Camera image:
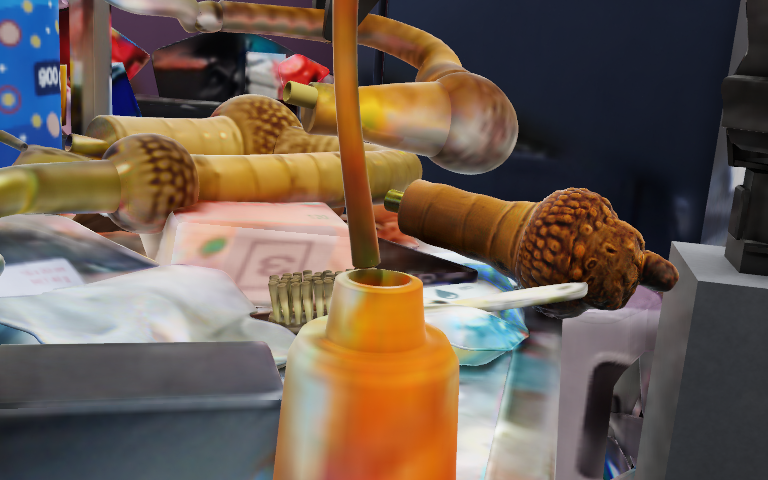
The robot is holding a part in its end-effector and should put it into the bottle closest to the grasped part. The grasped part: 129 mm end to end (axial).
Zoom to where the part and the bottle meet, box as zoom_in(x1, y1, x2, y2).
zoom_in(320, 170, 500, 350)
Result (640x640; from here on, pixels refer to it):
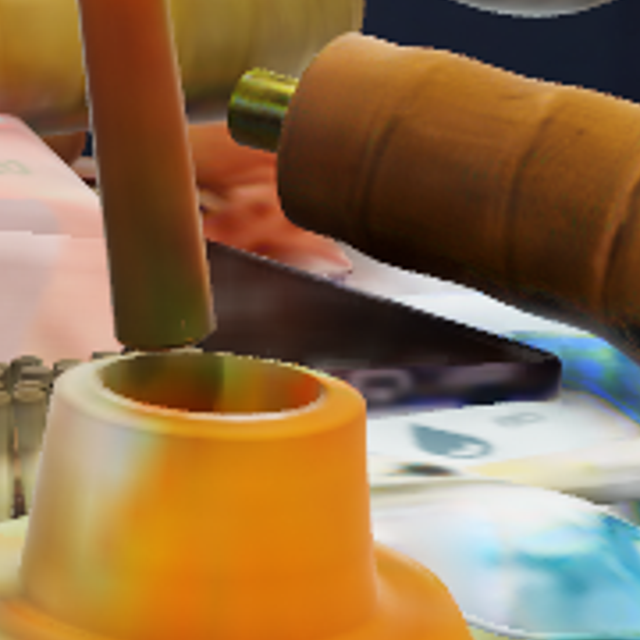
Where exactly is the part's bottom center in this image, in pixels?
(165,345)
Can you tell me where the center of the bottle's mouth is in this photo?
(211,383)
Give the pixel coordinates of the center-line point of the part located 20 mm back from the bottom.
(148,50)
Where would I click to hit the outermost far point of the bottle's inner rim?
(212,353)
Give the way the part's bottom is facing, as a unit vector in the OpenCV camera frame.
[0.05, 0.99, 0.16]
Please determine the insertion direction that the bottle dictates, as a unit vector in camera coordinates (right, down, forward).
[-0.07, 0.97, 0.23]
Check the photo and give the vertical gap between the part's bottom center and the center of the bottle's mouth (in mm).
1 mm
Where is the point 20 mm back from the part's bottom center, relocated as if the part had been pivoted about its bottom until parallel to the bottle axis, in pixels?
(184,53)
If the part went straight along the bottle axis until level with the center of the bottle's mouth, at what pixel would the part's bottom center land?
(164,362)
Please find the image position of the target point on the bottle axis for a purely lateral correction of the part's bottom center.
(212,365)
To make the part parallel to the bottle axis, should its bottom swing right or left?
left
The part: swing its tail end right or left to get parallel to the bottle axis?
right
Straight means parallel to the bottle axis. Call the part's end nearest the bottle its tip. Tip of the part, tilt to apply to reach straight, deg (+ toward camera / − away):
-4°
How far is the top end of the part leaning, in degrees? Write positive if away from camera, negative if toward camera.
+4°
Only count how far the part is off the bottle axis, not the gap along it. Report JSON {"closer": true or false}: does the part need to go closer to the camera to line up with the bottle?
{"closer": true}
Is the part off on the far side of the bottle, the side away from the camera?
Yes
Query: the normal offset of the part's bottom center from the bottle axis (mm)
5 mm
